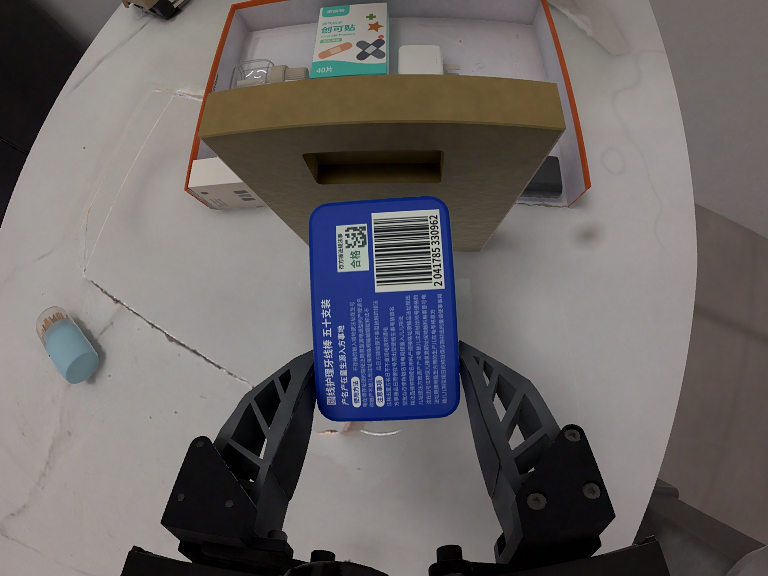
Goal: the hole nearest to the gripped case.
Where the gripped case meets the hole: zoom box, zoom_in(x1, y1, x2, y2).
zoom_in(260, 0, 710, 450)
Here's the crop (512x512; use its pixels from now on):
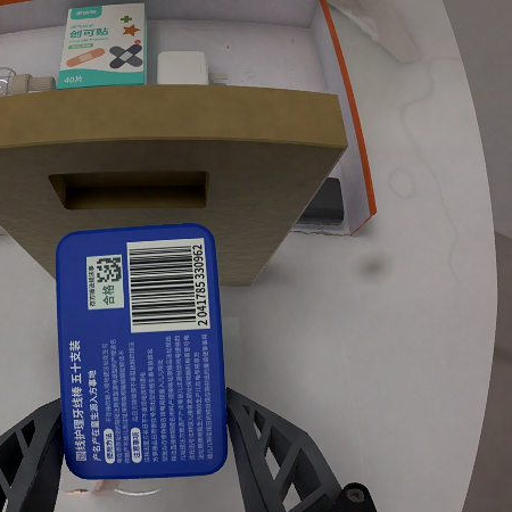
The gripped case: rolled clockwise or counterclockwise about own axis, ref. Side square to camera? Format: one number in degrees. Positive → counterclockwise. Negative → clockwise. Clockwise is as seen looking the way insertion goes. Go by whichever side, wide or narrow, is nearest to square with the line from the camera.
3
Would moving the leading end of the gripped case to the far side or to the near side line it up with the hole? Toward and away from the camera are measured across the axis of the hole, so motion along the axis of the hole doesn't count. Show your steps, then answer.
Leading end at [136, 235], hole at [131, 191]
Gap along the axis ≈ 15.2 mm
Pushed straight in, it lands at [137, 199]
Its miss has a component of 7.8 px to the far side
Scale that way ≈ 1.11 px/mm
Offset = 7.8 / 1.11 = 7.0 mm
Answer: near side
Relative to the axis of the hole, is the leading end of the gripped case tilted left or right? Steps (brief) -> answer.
Leading end at [136, 235]
50 mm back along its center line: [143, 369]
If it were straight, that would be at [133, 369]
The difference has a component of 10.2 px right
At about 2.78 px/mm, that's 10.2 / 2.78 = 3.7 mm
Its tail end leans asin(3.7 / 50) = 4° that way, so its leading end points left
Answer: left
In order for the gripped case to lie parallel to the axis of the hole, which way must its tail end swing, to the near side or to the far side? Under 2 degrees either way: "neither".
near side
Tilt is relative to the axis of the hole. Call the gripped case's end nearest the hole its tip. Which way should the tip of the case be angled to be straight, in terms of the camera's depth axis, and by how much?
Away from the camera, 4°
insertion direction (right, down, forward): [0.02, -0.99, 0.14]
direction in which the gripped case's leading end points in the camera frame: [-0.05, -1.00, 0.07]
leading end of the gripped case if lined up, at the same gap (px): [130, 229]
